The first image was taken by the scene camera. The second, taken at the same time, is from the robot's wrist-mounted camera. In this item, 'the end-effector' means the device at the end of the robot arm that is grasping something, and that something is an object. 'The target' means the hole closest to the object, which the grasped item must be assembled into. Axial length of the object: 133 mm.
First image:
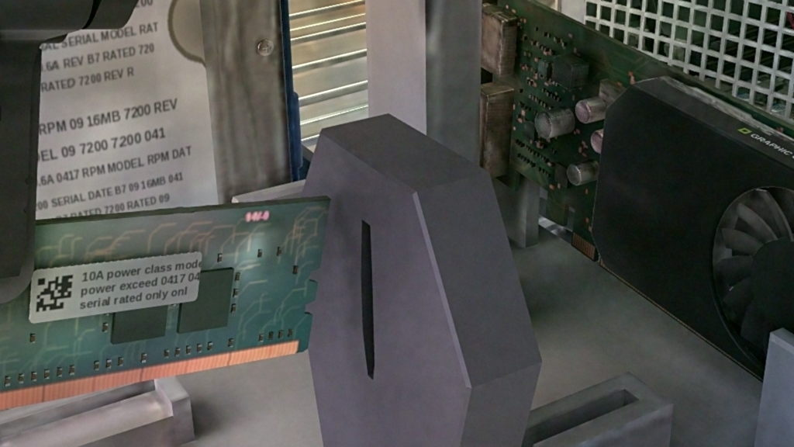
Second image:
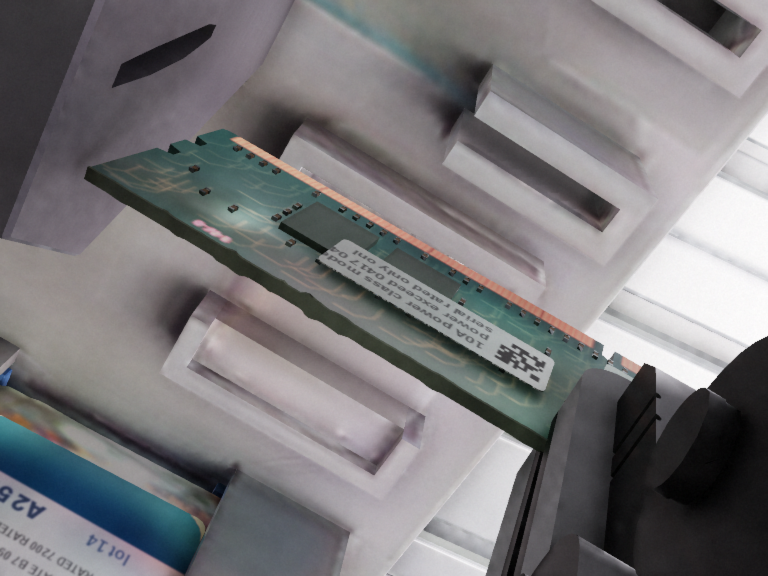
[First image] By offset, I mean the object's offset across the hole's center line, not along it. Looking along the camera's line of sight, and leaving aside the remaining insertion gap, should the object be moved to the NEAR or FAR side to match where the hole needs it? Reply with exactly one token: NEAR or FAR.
NEAR
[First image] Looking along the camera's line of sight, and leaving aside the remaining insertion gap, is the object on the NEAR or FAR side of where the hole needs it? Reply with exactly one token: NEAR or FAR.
FAR
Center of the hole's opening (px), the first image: (367, 301)
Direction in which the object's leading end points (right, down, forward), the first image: [0.78, -0.08, 0.62]
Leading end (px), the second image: (162, 149)
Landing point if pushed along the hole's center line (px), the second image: (131, 130)
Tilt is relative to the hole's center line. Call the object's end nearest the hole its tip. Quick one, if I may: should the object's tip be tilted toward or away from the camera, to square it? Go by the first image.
Toward
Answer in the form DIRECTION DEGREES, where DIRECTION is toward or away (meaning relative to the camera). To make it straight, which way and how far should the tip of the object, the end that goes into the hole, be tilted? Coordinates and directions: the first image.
toward 12
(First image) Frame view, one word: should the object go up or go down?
down
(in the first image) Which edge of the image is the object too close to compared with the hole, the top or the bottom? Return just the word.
top
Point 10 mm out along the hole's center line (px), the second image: (242, 97)
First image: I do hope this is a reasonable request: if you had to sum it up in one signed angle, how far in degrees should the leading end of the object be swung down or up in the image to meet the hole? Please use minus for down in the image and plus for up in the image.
+7°
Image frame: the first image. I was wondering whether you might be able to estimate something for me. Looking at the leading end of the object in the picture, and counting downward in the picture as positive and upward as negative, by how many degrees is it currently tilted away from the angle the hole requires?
+7°
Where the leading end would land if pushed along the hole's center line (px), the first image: (338, 268)
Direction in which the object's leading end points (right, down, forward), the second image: [-0.85, -0.50, 0.13]
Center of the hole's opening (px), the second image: (170, 53)
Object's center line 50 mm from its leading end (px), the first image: (53, 310)
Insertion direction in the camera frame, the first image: [0.86, -0.24, 0.46]
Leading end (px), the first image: (317, 275)
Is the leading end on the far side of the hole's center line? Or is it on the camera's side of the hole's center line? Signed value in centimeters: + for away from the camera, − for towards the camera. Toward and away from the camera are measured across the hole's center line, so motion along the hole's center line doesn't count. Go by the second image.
0.23
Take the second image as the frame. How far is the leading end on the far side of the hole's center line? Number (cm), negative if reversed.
0.23
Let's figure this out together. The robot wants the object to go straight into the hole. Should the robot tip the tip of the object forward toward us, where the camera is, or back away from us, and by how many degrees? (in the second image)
Forward toward us, 13 degrees.
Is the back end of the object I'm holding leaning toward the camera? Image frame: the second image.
Yes.
